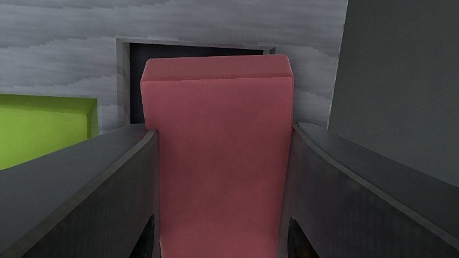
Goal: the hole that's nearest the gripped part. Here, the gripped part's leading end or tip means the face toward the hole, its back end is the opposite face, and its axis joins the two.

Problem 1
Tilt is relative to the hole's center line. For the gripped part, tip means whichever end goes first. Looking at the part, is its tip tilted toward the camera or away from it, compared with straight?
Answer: toward

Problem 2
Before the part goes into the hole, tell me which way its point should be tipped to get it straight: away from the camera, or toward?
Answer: Away

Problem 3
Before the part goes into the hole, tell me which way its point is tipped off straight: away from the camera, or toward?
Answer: Toward

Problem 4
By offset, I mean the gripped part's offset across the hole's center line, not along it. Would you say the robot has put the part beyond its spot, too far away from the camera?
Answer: No

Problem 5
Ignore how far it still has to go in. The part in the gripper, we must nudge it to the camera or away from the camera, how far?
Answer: Away from the camera, 2 mm.

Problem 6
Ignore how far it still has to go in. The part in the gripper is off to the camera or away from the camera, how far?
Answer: To the camera, 2 mm.

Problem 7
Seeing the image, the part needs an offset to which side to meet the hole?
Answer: The left

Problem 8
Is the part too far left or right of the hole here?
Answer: right

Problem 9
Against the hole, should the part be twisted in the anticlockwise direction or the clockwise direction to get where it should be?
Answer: clockwise

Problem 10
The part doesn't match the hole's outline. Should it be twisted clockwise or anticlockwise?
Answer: clockwise

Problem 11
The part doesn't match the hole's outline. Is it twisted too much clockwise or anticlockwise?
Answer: anticlockwise
